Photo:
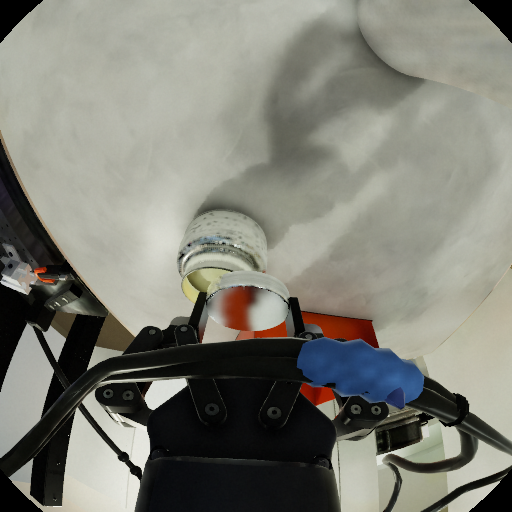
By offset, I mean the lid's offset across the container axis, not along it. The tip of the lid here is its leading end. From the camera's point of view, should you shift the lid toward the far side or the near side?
The far side
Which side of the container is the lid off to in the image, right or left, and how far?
Right, 24 mm
